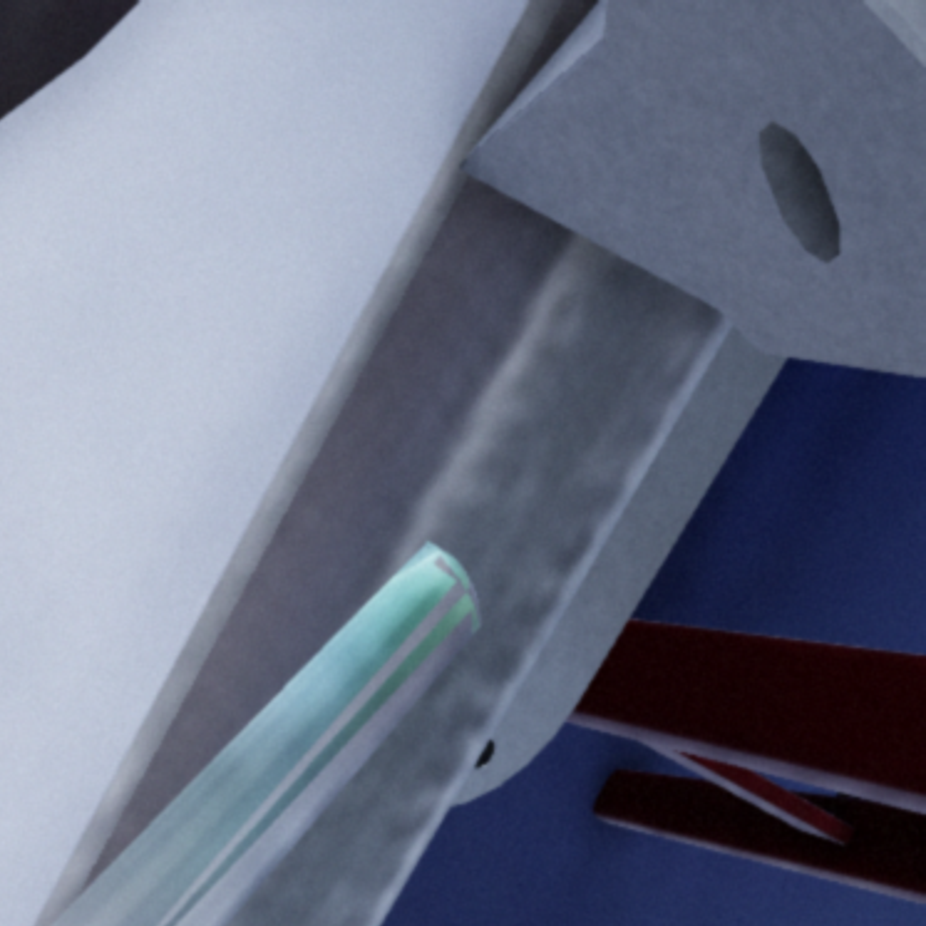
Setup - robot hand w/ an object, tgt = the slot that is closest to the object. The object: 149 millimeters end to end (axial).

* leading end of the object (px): (462, 576)
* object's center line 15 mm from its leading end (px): (290, 764)
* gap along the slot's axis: 31 mm
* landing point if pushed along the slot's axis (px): (835, 155)
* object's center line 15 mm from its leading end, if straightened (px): (291, 769)
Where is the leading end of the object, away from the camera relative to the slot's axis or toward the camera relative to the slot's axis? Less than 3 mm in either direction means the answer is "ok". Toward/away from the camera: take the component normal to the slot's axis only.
toward
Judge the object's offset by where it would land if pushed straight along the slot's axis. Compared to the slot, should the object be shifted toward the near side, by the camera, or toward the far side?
Toward the far side, 5 mm.
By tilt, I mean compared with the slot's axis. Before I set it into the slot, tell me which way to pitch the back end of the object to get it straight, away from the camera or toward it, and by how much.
Away from the camera by 2°
